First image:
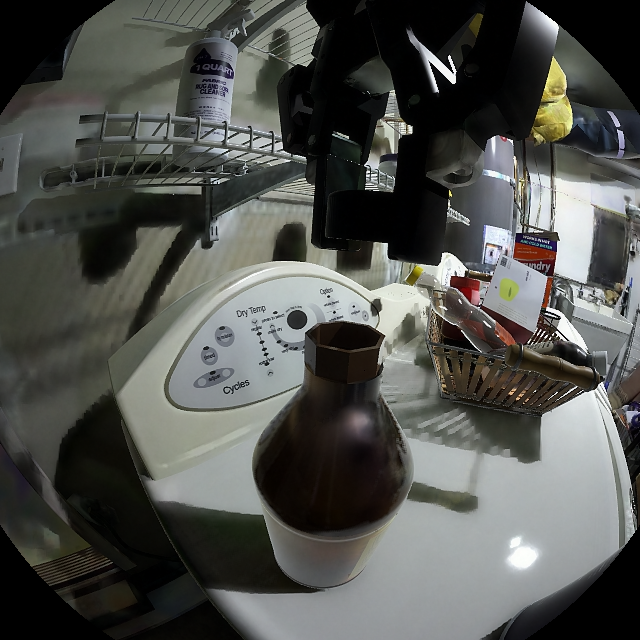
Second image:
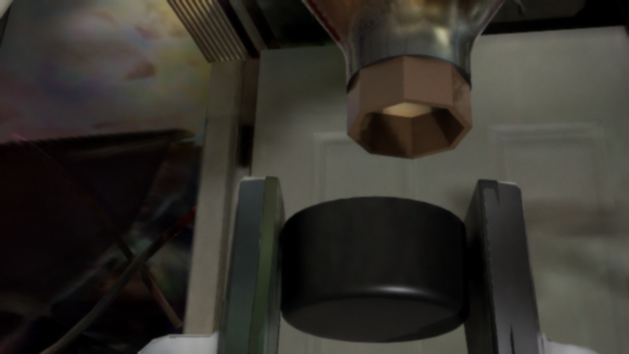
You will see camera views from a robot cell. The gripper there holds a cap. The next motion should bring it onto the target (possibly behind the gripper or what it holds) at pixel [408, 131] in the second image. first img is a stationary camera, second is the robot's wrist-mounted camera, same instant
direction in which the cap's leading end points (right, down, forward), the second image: [0.03, -0.90, 0.44]
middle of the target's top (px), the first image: (345, 334)
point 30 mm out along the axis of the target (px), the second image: (412, 271)
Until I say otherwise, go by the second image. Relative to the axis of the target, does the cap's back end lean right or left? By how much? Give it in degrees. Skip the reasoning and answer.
0°
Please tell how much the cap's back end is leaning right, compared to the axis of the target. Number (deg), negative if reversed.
0
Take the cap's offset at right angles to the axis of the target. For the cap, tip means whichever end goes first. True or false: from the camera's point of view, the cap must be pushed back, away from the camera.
True
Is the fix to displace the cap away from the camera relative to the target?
Yes
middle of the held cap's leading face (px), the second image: (373, 233)
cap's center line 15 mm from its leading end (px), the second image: (373, 319)
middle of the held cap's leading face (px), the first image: (369, 240)
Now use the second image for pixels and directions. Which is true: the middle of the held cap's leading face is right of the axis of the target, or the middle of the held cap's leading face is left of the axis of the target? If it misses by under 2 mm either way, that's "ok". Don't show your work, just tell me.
left
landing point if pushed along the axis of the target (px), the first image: (363, 318)
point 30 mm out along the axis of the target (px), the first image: (352, 236)
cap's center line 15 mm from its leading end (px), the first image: (372, 197)
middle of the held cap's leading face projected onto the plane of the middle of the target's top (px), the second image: (372, 90)
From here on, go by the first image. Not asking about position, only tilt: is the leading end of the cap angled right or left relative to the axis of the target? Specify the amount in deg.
left, 1°
